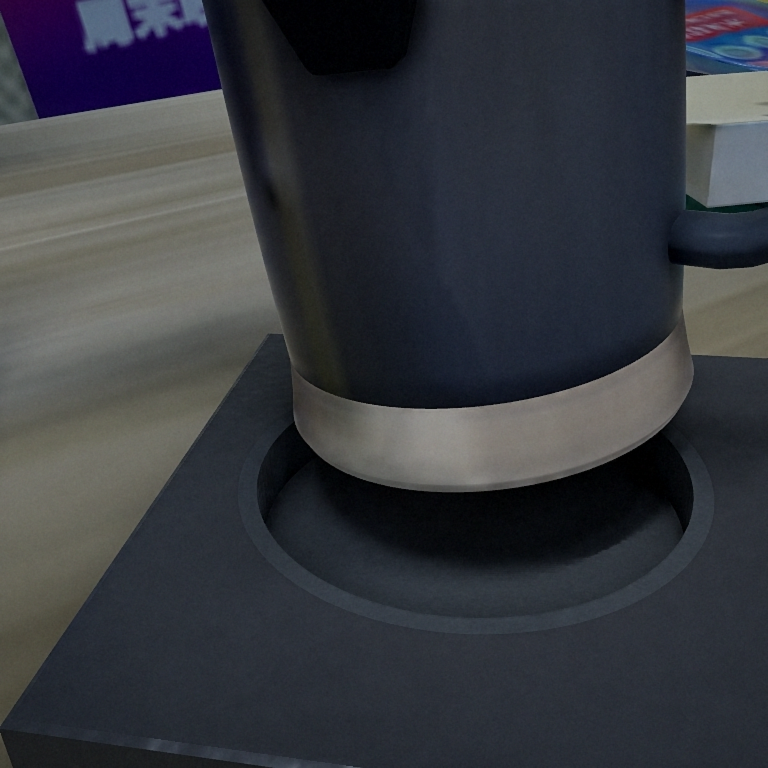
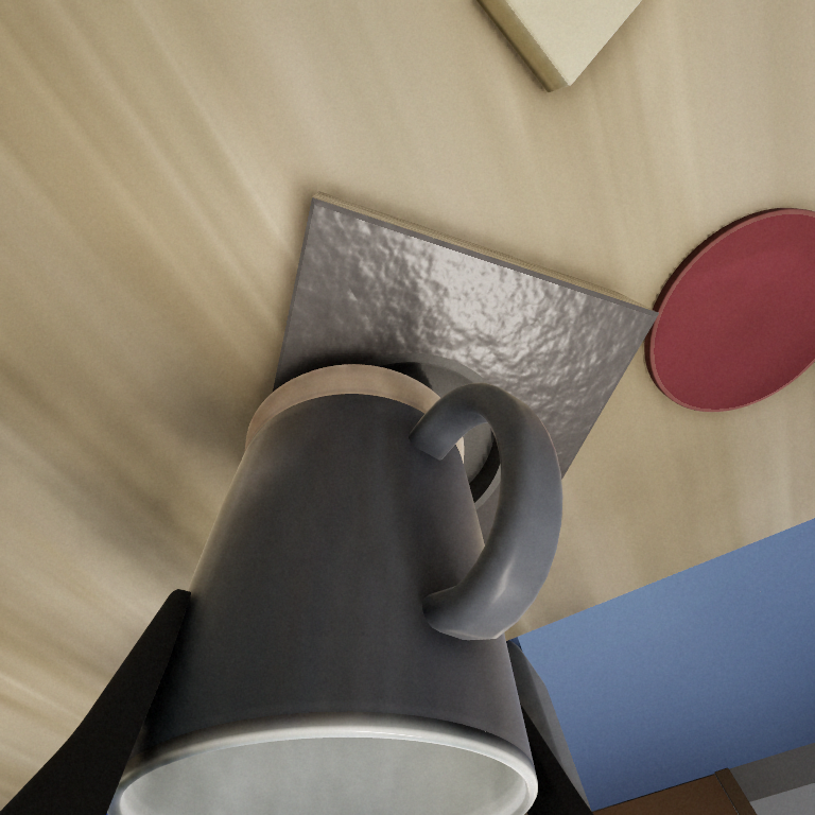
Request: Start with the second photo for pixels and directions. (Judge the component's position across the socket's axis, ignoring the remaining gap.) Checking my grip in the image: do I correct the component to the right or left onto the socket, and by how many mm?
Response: Right, 18 mm

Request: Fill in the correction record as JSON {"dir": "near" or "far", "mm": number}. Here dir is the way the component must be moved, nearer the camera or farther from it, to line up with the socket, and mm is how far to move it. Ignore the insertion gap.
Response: {"dir": "far", "mm": 9}

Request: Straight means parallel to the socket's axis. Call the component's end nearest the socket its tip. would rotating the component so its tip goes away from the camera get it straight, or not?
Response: yes

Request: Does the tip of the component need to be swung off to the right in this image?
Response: No.

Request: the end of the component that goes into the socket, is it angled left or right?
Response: right
